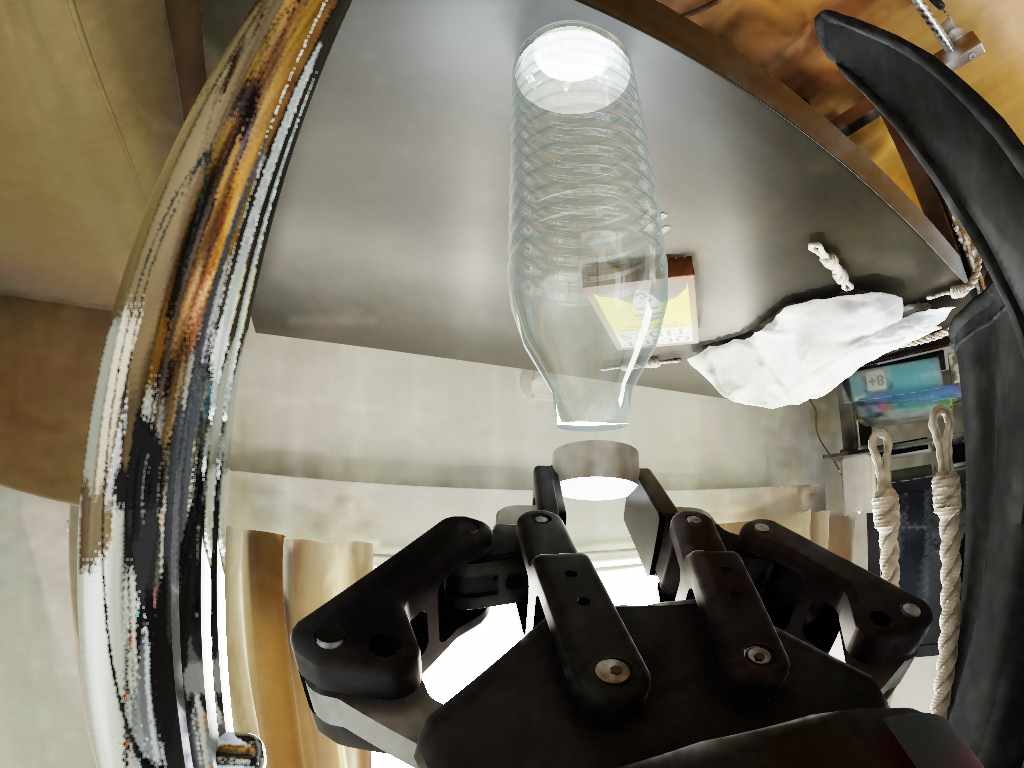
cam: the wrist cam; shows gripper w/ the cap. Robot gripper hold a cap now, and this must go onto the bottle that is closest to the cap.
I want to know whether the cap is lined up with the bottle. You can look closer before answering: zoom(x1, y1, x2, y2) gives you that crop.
zoom(500, 350, 650, 500)
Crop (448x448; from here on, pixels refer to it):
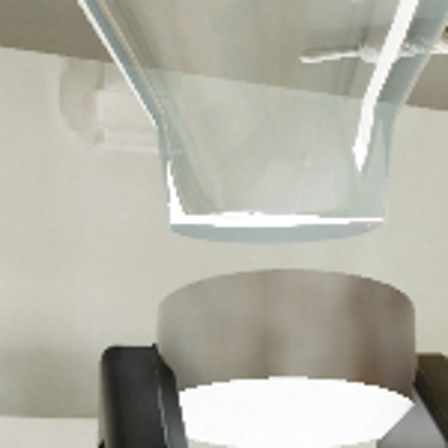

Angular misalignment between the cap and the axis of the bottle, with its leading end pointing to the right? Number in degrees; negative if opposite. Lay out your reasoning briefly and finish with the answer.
Leading end at [285, 315]
10 mm back along its center line: [285, 399]
If it were straight, that would be at [286, 402]
The difference has a component of 1.4 px to the left
At about 8.88 px/mm, that's 1.4 / 8.88 = 0.2 mm
Its tail end leans asin(0.2 / 10) = 1° that way, so its leading end points to the right
=> 1

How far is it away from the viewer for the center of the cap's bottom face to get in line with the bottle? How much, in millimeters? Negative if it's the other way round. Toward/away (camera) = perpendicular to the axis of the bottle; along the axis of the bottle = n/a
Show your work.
Leading end at [285, 315], bottle at [277, 225]
Gap along the axis ≈ 10.2 mm
Pushed straight on, it lands at [284, 227]
Its miss has a component of 1.3 px away from the viewer
Scale that way ≈ 1.52 px/mm
Offset = 1.3 / 1.52 = 0.9 mm
=> -0.9

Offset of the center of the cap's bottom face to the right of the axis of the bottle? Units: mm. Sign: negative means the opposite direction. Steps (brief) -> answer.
Leading end at [285, 315], bottle at [277, 225]
Gap along the axis ≈ 10.2 mm
Pushed straight on, it lands at [284, 227]
Its miss has a component of 6.3 px to the right
Scale that way ≈ 8.67 px/mm
Offset = 6.3 / 8.67 = 0.7 mm
=> 0.7

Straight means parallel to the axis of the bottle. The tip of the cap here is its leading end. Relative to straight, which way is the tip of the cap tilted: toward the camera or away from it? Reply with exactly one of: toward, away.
away

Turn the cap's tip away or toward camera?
toward
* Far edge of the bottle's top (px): [278, 244]
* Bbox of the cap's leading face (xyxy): [157, 269, 415, 354]
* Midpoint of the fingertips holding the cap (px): [271, 423]
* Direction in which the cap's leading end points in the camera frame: [0.06, -0.89, 0.46]
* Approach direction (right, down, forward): [0.01, -0.97, 0.26]
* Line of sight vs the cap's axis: 71°
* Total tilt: 13°
